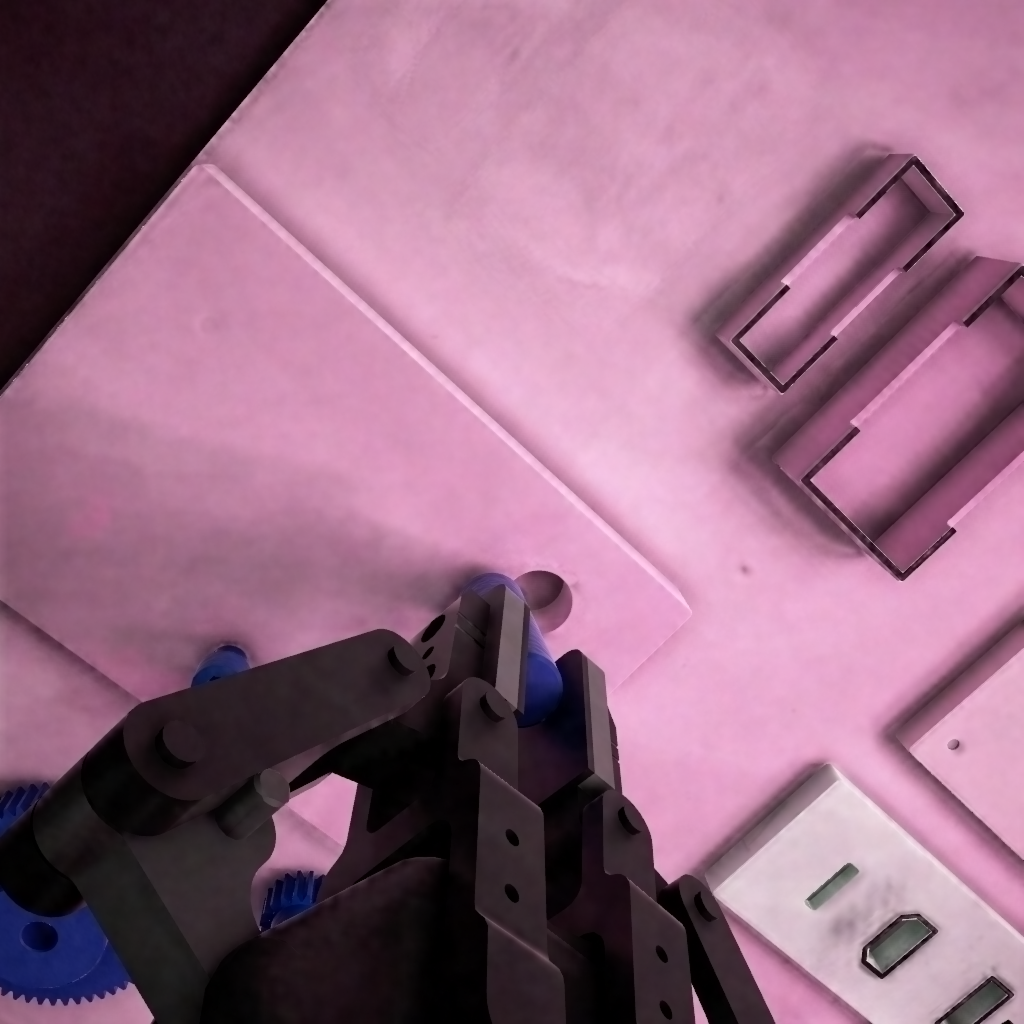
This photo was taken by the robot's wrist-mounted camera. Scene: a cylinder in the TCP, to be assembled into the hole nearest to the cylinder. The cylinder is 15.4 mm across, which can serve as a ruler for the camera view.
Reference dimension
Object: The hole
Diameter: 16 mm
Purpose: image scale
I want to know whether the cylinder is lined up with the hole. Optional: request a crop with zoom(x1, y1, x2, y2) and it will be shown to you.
zoom(400, 430, 690, 720)
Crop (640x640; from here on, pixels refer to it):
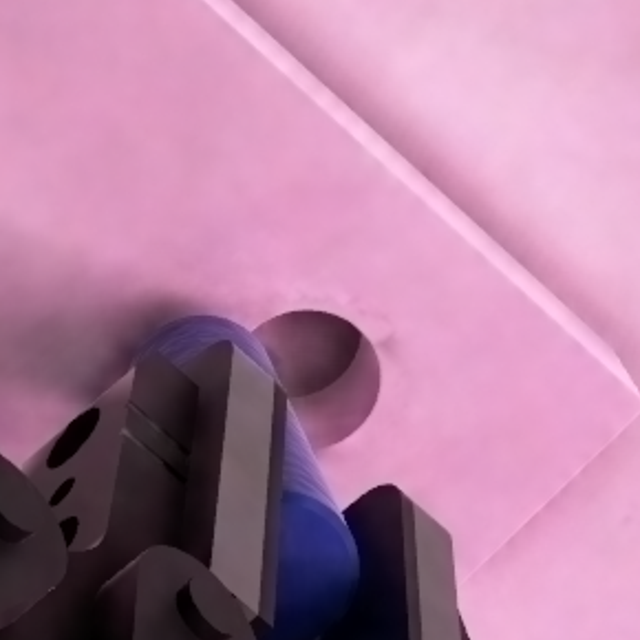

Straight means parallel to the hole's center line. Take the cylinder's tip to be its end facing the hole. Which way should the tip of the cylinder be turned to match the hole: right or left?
Right

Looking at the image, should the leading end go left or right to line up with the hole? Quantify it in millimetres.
right, 11 mm

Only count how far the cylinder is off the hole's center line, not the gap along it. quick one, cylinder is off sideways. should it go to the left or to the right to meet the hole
to the right

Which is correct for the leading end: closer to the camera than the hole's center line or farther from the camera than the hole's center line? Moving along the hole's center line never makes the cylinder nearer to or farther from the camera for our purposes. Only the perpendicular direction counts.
closer

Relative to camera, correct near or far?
Far
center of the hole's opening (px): (304,381)
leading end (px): (199,382)
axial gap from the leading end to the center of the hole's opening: 4 mm
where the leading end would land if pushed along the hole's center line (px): (196,367)
